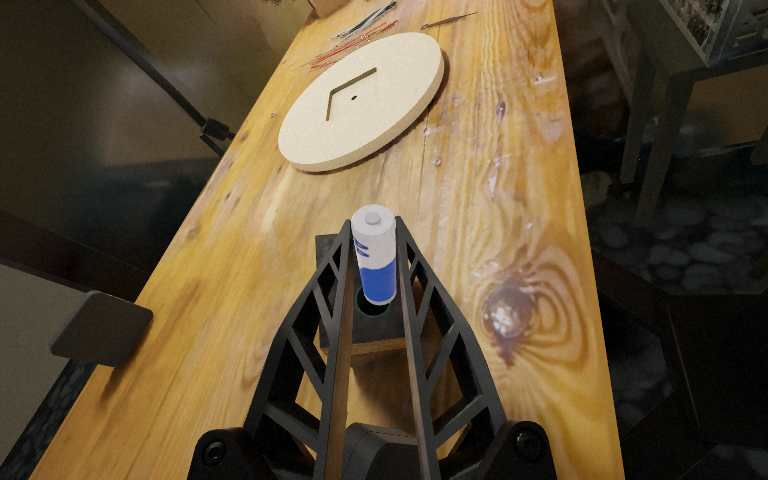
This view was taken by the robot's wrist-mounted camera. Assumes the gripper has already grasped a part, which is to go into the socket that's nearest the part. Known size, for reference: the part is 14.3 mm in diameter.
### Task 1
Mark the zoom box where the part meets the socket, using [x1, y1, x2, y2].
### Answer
[320, 220, 470, 370]
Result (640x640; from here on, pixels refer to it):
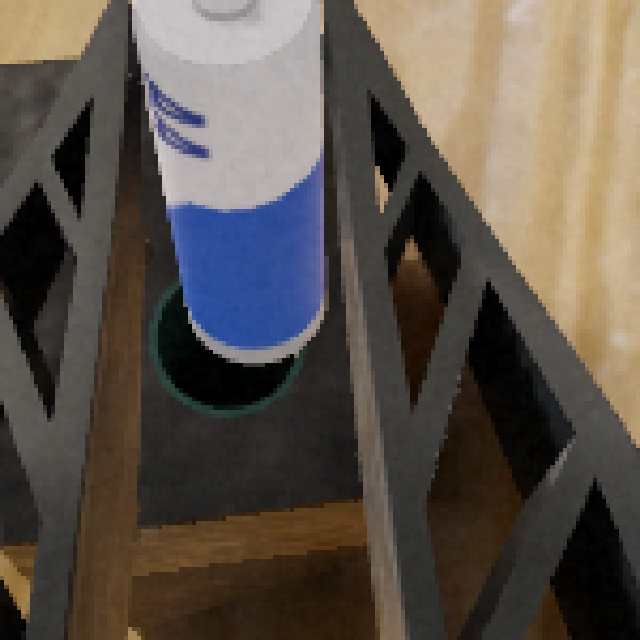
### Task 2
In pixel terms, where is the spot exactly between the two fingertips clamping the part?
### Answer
(236, 32)
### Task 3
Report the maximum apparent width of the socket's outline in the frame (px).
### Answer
142 px
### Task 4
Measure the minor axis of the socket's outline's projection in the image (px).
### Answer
138 px
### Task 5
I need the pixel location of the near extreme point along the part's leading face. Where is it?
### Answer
(248, 368)
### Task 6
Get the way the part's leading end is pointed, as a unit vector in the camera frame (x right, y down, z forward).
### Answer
[0.04, 0.60, 0.80]
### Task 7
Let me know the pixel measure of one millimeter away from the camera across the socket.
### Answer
8.7
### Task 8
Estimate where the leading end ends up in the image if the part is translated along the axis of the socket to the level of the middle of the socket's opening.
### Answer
(252, 338)
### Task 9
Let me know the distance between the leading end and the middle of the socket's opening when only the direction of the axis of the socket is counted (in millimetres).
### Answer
12.2 mm
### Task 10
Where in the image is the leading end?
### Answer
(256, 304)
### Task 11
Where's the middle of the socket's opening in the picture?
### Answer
(227, 337)
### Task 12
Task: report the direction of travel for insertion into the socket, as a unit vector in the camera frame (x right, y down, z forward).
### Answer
[-0.05, 0.46, 0.89]
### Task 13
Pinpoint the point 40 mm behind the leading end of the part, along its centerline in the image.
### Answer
(232, 69)
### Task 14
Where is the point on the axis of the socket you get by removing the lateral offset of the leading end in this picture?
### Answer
(230, 303)
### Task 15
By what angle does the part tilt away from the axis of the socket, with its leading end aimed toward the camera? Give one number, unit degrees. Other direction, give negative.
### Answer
9
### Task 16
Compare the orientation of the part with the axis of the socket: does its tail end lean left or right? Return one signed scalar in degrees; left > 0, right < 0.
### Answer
6
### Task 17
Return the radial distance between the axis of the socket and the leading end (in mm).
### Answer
2.7 mm
